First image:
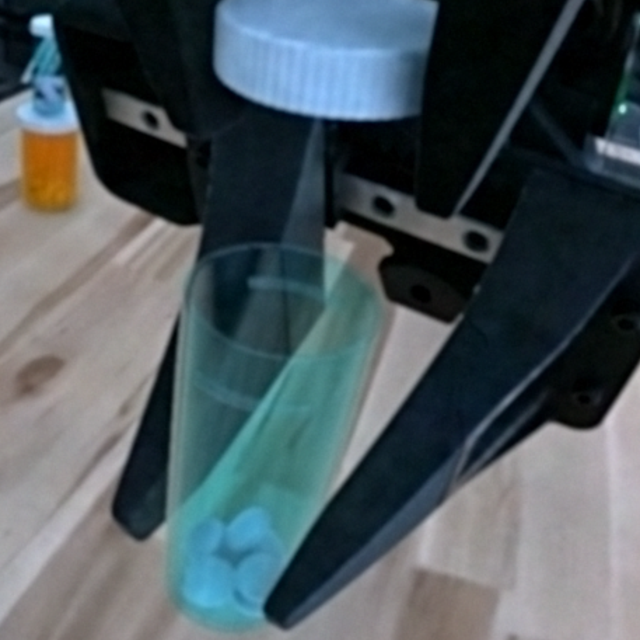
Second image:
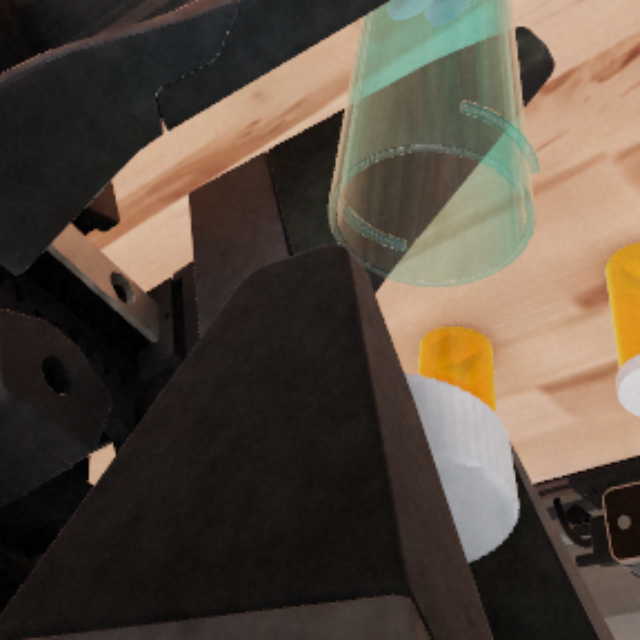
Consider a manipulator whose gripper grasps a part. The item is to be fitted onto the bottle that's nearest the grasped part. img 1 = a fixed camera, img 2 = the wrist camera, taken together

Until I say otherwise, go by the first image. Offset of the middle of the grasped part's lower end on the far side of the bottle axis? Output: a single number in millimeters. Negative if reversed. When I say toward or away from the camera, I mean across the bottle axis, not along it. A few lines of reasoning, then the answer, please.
The first image: leading end at [338, 69], bottle at [284, 293]
The second image: leading end at [363, 449], bottle at [429, 223]
Let g be the gap along the axis, d the offset away from the first image's camera, and s the offset to the right in the first image
s ≈ 1.3 mm
In the first image it looks 24.1 mm out along the axis: 0.82 g + 0.57 d - 0.01 s = 24.1
In the second image it looks -5.1 mm across the axis (right is positive): -0.62 d - 0.78 s = -5.1
Solving: g = 24.8 mm, d = 6.6 mm
So: 6.6

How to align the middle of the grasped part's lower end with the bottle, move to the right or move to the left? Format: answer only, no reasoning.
left

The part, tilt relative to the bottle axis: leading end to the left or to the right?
right

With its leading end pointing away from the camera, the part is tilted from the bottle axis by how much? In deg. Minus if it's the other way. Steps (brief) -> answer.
If it were straight, the part would be seen about 74° from end-on
It's seen about 70° from end-on
Its rear end leans 74 - 70 = 4° nearer to the camera, so its leading end points further from the camera
So: 4
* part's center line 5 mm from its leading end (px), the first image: [342, 24]
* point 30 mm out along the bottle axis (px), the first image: [332, 33]
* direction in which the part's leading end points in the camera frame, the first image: [-0.04, 0.89, 0.45]
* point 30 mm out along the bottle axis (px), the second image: [417, 488]
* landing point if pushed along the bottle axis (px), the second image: [384, 246]
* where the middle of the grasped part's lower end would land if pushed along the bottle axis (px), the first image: [301, 265]

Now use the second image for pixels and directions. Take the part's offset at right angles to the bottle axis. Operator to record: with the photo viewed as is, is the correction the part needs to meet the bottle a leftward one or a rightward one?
Rightward
